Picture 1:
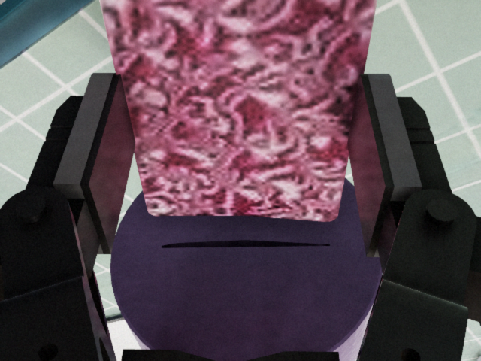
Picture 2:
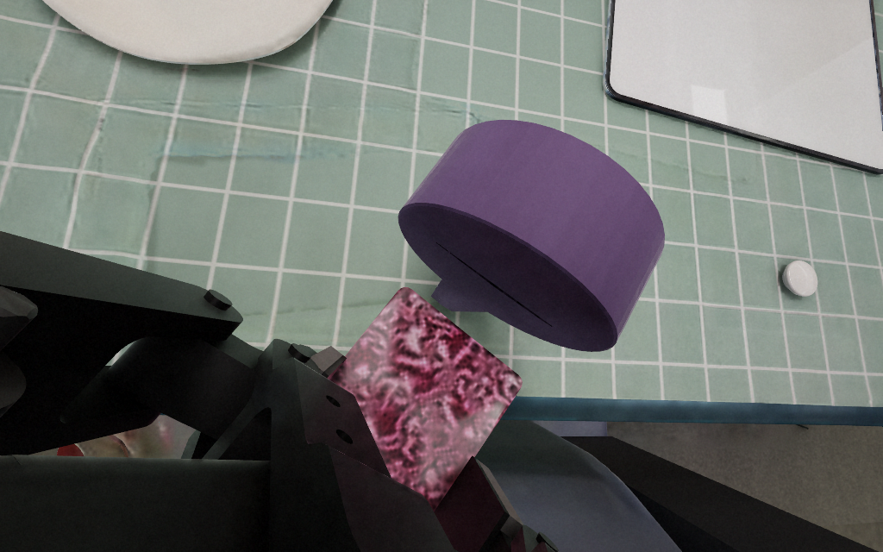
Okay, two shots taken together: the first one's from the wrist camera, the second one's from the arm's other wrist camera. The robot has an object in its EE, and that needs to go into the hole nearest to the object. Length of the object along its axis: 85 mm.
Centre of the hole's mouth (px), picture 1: (244, 243)
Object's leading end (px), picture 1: (242, 217)
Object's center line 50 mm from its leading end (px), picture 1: (239, 81)
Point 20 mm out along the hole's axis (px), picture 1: (240, 208)
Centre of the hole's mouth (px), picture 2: (494, 285)
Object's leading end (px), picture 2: (465, 332)
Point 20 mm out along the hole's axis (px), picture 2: (466, 329)
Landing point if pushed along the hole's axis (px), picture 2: (496, 282)
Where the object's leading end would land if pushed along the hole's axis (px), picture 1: (247, 255)
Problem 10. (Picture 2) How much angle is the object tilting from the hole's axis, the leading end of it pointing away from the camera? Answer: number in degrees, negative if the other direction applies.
-3
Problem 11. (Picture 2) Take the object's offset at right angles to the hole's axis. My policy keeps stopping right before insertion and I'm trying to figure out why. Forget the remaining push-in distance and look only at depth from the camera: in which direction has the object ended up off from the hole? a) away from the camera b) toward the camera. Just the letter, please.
b
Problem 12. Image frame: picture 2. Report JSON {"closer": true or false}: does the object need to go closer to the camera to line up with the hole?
{"closer": false}
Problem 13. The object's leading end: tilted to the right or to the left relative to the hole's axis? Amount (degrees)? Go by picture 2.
Right, 4°
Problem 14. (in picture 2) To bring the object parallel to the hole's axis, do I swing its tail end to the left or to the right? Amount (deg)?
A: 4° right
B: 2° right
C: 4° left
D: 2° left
A
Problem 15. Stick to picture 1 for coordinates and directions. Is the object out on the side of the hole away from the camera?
No
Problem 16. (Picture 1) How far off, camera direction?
4.7 mm too close to the camera.
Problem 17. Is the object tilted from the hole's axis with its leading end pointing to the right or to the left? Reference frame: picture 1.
Left
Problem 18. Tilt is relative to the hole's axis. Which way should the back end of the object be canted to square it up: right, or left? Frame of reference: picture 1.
It should be canted left.
